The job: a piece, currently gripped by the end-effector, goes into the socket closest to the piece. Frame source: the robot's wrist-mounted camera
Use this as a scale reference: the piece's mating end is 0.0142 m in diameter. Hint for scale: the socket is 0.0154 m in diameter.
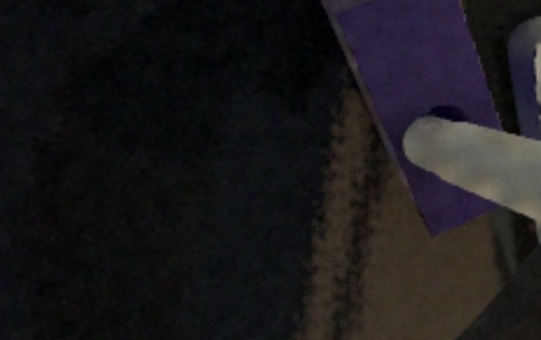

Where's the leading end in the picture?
(426, 141)
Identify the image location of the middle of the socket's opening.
(443, 132)
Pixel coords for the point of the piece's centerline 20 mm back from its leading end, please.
(464, 154)
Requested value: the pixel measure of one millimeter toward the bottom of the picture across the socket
3.5
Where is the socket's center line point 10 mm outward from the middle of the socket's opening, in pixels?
(454, 146)
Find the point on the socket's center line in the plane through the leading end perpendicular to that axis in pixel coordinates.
(456, 149)
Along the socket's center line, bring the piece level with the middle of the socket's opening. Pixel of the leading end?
(414, 124)
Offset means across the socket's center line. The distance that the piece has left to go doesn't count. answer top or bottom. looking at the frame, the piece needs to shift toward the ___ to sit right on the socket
bottom
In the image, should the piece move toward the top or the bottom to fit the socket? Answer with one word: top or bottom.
bottom
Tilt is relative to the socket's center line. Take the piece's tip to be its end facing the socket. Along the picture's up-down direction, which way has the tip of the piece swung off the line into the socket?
Downward
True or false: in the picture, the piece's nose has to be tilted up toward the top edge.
True
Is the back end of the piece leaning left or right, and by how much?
Right, 12°
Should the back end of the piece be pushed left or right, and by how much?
Left, 12°
